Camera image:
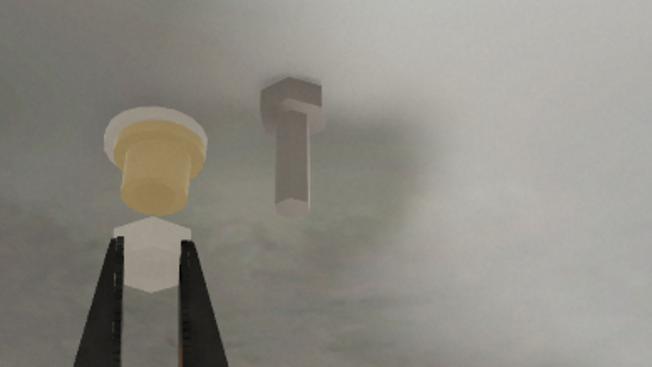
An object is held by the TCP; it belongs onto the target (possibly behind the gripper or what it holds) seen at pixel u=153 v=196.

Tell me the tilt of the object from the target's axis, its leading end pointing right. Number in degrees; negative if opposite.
-5.2
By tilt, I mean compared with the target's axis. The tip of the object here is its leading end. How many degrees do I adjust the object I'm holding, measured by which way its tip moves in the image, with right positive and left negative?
5.2°
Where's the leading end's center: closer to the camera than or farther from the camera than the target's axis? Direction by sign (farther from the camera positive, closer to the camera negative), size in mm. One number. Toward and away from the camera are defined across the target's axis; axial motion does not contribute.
5.2
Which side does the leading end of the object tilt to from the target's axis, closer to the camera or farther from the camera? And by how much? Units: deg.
farther, 1.6 degrees
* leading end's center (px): (152, 241)
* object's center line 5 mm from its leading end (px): (151, 270)
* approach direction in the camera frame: [0.08, -0.77, 0.64]
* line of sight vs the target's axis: 55.8 degrees
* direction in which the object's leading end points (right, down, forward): [-0.01, -0.76, 0.65]
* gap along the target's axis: 4.4 mm
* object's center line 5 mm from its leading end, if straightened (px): (148, 270)
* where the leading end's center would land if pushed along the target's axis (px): (154, 216)
